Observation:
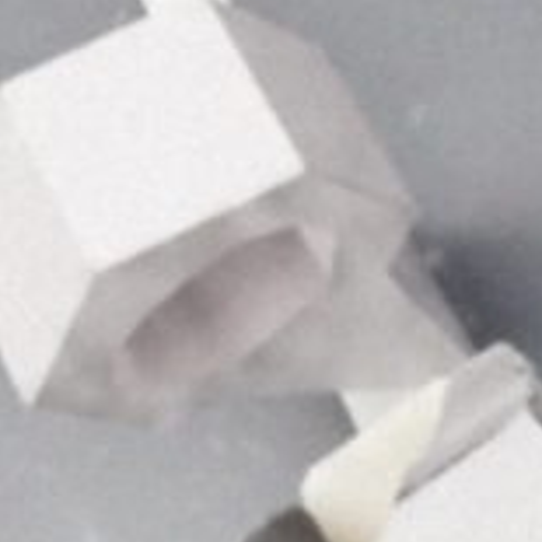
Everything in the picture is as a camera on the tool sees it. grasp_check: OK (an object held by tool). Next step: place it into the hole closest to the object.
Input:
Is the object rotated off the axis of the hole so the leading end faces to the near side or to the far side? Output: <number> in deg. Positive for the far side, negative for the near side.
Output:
-13
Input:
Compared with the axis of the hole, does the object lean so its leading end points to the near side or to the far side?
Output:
Near side
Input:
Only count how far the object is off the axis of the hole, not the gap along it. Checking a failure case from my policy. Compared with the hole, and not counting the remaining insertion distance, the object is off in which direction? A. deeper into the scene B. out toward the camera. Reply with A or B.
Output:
B
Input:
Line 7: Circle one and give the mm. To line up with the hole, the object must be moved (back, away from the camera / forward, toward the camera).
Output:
Back, away from the camera, 4.6 mm
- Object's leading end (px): (382, 422)
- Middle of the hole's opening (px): (227, 310)
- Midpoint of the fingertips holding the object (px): (403, 467)
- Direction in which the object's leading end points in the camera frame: [-0.52, -0.82, 0.26]
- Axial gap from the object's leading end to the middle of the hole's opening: 1.61 cm
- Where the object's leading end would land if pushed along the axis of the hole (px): (284, 247)
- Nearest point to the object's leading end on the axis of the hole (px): (321, 485)
